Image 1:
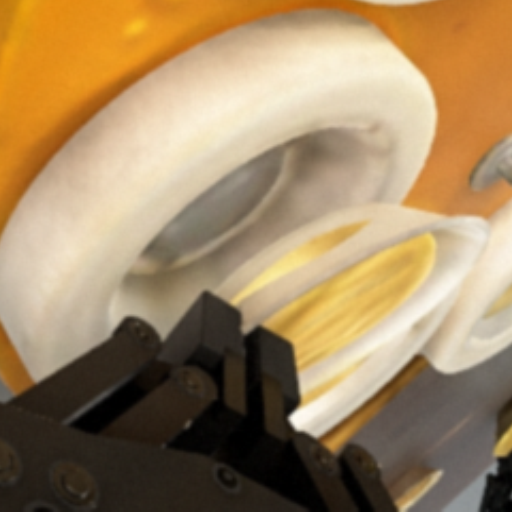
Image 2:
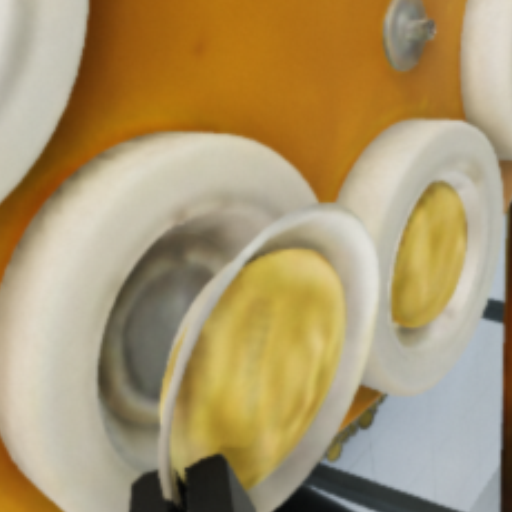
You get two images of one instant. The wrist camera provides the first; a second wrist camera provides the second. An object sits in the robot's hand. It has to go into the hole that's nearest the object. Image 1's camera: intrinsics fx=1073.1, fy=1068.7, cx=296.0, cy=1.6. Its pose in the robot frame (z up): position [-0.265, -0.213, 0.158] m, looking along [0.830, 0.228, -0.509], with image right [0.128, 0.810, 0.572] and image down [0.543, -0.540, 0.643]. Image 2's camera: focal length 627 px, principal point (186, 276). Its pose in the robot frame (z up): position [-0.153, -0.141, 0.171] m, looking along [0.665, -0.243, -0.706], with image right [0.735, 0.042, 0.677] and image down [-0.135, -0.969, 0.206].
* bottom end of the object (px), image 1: (298, 270)
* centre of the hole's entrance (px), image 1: (253, 244)
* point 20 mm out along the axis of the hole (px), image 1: (306, 317)
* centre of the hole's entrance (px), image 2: (214, 346)
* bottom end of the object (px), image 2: (237, 350)
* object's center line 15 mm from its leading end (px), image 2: (290, 376)
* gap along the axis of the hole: 12.6 mm
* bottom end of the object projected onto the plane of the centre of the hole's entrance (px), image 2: (199, 335)
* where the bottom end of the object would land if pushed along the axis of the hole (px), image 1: (264, 224)
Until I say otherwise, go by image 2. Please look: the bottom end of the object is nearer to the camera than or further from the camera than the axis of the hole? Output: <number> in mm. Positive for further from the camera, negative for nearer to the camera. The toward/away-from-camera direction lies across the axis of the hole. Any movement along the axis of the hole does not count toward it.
-6.6
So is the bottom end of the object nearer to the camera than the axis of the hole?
yes
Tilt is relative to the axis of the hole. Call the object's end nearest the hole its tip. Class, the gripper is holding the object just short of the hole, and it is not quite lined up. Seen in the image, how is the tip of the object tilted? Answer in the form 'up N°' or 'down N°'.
up 4°
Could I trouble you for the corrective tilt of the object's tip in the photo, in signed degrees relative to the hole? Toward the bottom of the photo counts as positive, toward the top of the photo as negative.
+4°
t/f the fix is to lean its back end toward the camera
true
